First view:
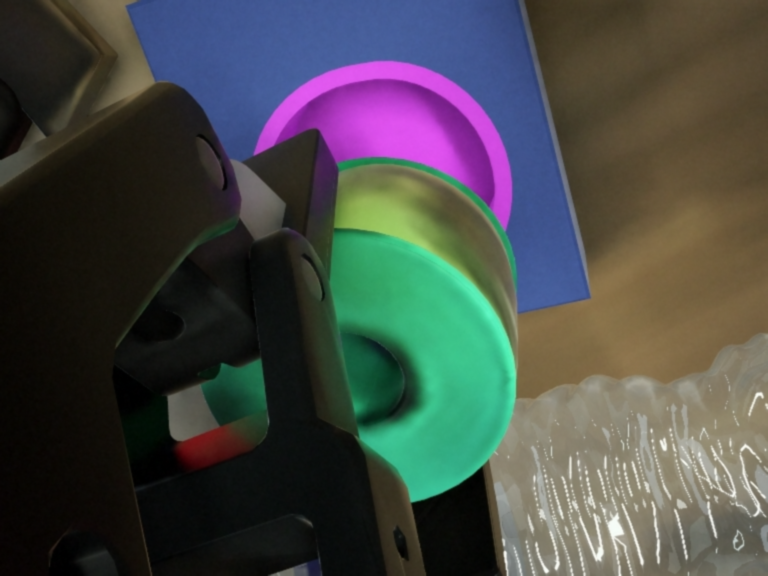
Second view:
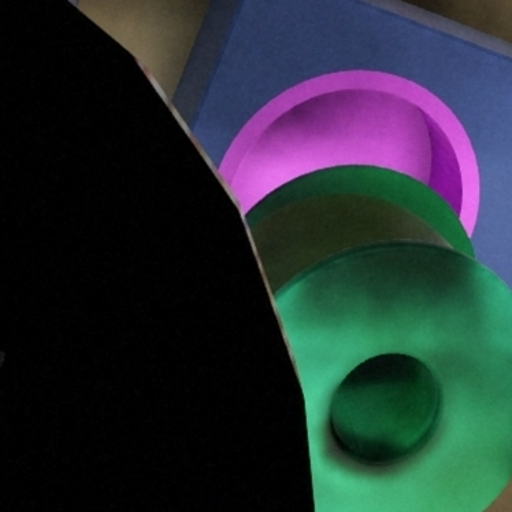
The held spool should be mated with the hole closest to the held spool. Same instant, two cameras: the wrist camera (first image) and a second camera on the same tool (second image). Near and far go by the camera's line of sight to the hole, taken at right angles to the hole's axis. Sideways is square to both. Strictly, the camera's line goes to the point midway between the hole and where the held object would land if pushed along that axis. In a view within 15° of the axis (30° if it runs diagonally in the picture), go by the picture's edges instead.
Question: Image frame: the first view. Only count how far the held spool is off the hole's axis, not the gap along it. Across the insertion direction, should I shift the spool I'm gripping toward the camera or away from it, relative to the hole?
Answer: I should shift it toward the camera.
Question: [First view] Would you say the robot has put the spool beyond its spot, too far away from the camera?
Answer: Yes
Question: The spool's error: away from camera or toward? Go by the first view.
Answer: Away from the camera.
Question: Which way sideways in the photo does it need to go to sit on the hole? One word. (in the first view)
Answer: left
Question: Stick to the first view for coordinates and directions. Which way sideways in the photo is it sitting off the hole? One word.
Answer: right
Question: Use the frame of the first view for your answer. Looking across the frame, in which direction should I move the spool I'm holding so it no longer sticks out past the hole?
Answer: To the left.
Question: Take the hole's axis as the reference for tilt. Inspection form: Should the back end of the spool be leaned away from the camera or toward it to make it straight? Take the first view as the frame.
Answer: The back end should be leaned 2° toward the camera.
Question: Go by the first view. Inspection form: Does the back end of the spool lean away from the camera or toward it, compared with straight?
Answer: The back end leans 2° away from the camera.
